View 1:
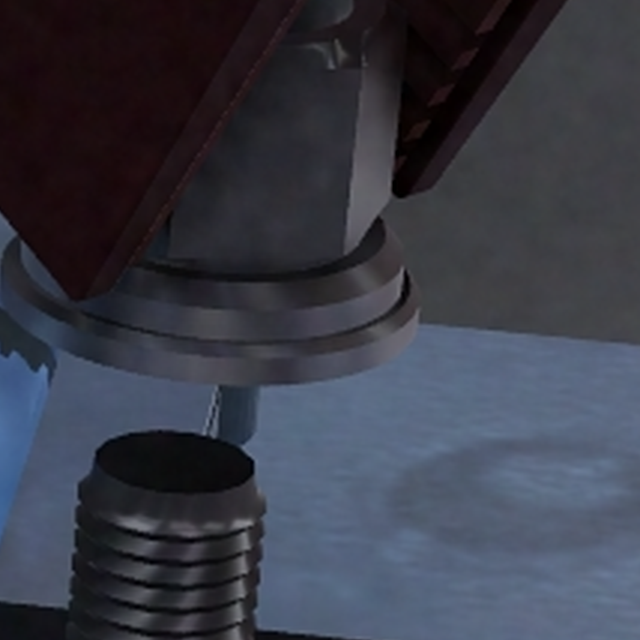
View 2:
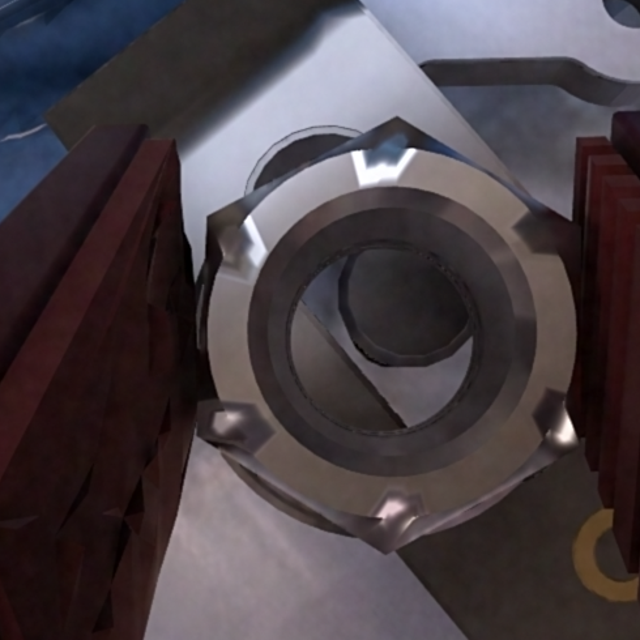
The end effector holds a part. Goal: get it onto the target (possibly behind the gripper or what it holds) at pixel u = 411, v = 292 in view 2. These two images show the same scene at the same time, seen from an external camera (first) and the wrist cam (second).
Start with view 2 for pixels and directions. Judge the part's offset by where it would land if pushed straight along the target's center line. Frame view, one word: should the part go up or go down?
up
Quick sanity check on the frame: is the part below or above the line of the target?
Below
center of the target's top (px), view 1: [175, 462]
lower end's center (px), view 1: [208, 305]
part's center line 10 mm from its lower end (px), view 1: [219, 182]
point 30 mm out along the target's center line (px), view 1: [205, 97]
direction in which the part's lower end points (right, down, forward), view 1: [-0.08, 0.91, 0.40]
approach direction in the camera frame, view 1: [-0.07, 0.91, 0.40]
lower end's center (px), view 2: [381, 339]
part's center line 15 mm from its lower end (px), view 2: [387, 334]
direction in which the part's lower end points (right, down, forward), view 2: [-0.01, 0.12, 0.99]
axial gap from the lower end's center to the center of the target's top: 15.5 mm
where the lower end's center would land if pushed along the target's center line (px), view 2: [379, 343]
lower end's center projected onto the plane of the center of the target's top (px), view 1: [192, 492]
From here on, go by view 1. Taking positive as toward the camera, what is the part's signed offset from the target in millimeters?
+5.7 mm
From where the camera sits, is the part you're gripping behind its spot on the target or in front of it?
In front
